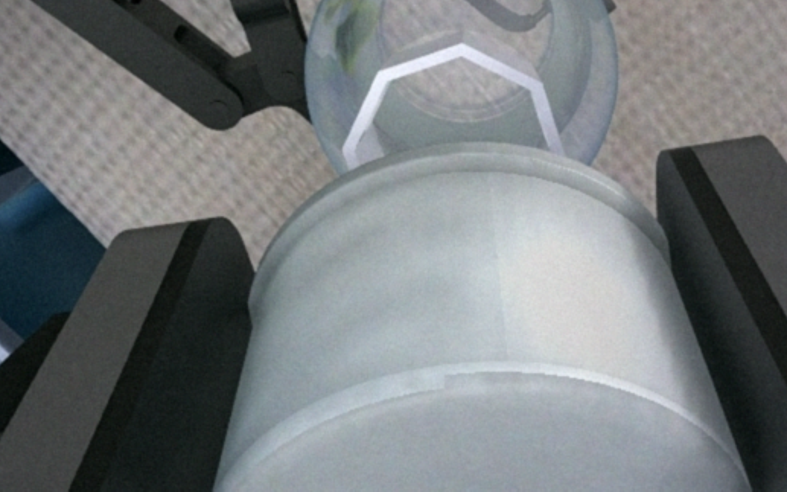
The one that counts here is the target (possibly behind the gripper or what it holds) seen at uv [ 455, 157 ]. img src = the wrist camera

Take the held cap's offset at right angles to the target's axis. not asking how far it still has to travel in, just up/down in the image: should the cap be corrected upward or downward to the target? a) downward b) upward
b

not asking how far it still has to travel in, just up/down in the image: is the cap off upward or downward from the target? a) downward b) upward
a

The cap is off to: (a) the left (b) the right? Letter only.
b

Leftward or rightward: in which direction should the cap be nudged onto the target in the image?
Leftward

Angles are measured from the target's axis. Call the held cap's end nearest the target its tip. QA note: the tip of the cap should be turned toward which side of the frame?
Right

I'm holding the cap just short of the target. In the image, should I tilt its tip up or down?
Down
